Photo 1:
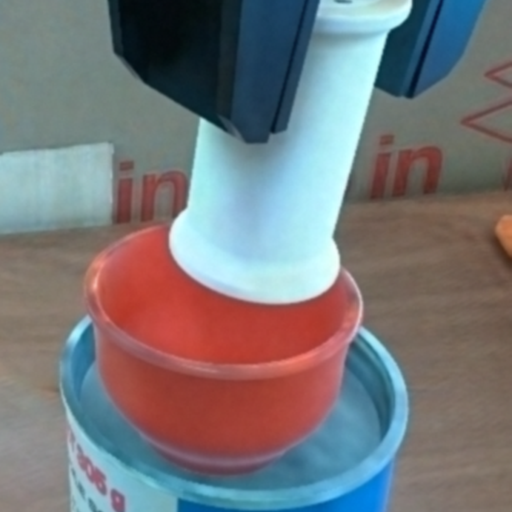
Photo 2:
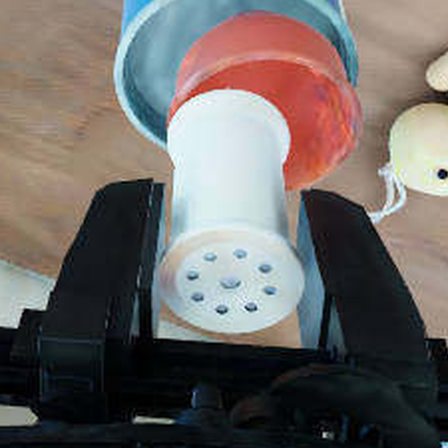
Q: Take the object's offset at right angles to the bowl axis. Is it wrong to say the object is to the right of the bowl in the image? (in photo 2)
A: Yes
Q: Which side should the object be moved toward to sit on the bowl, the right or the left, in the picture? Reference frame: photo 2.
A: right
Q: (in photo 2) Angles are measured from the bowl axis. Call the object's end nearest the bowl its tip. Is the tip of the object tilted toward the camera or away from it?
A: away
